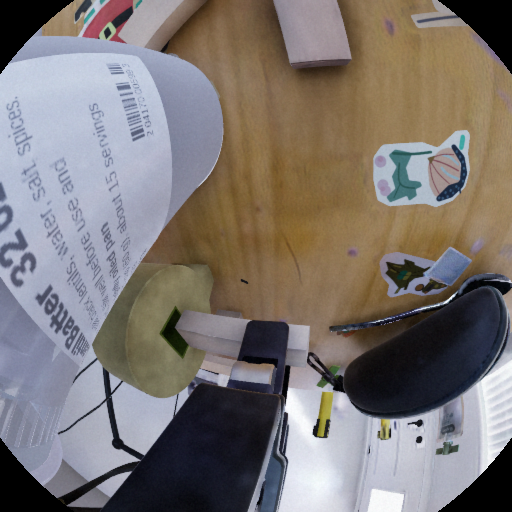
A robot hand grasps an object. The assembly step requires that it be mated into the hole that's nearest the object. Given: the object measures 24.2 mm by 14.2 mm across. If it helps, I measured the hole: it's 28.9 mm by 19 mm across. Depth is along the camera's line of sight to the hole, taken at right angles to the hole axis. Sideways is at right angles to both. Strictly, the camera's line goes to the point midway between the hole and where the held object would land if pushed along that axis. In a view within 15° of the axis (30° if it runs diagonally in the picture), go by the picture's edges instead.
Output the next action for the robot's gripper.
Shift the object 4 mm down in the image and 4 mm toward the camera. Then guide it straight in.
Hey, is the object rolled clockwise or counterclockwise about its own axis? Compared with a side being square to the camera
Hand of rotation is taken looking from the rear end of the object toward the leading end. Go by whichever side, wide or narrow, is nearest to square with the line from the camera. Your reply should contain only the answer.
clockwise
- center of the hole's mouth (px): (178, 333)
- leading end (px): (187, 328)
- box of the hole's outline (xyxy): [161, 308, 193, 356]
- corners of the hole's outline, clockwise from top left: (175, 308), (193, 333), (182, 356), (161, 333)
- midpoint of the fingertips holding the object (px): (271, 337)
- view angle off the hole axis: 54.8 deg
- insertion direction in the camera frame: [-0.96, -0.02, 0.30]
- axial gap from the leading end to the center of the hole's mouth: 3 mm
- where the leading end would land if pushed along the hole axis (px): (183, 328)
